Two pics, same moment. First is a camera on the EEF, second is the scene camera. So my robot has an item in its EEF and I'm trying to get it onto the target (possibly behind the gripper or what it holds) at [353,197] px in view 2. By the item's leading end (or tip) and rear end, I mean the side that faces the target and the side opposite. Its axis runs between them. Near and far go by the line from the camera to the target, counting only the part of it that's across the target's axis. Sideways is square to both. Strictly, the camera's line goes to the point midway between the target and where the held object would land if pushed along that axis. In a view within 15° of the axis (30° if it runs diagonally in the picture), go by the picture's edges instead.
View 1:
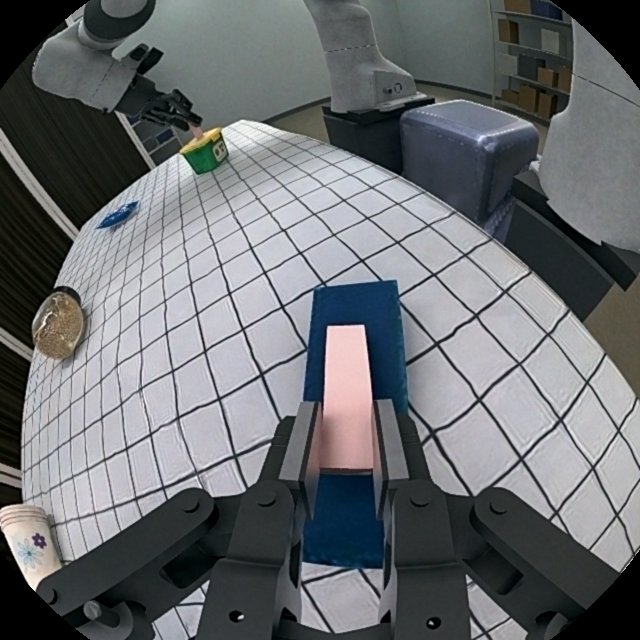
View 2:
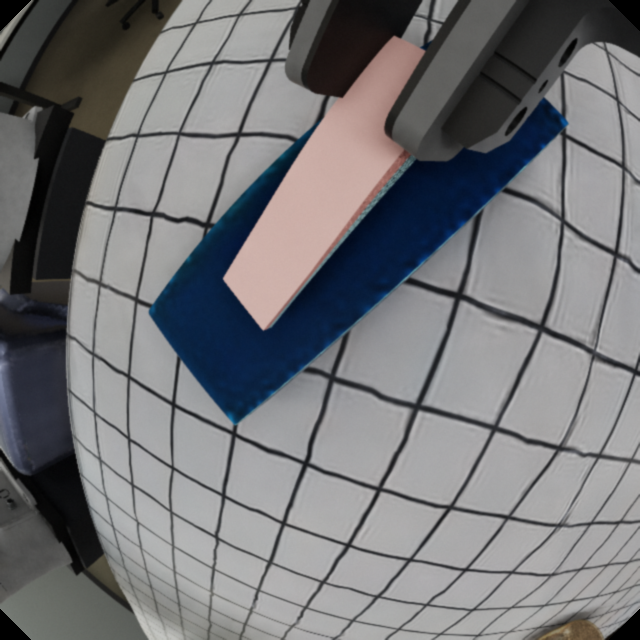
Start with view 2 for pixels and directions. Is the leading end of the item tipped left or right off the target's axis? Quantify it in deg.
Right, 15°
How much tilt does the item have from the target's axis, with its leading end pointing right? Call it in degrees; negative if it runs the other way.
+15
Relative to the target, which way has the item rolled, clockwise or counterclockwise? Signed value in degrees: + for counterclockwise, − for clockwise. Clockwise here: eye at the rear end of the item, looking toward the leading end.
+3
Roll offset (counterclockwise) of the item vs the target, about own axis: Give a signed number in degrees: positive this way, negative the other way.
+3
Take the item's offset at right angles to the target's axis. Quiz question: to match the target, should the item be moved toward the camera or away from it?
Away from it
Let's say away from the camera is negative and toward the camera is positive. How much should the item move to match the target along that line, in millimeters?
-2.0 mm
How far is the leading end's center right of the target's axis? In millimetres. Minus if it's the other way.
-3.2
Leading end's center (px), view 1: x=346, y=392
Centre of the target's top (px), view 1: x=353, y=409
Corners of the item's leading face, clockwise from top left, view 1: x=328, y=332, x=365, y=330, x=372, y=474, x=319, y=475
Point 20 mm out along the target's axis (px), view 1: x=347, y=398
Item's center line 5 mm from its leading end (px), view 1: x=346, y=386
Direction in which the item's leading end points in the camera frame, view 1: [0.12, 0.72, 0.68]
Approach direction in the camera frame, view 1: [0.24, 0.53, 0.82]
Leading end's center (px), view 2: x=336, y=189
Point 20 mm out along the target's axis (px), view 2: x=343, y=171
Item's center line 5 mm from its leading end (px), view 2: x=326, y=184
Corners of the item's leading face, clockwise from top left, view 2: x=404, y=57, x=474, y=98, x=273, y=326, x=231, y=276
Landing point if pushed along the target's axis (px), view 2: x=345, y=207
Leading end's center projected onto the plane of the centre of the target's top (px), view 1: x=352, y=402
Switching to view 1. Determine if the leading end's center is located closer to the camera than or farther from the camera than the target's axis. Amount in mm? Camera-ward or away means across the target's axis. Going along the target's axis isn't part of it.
Farther, 3.6 mm
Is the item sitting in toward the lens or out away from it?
out
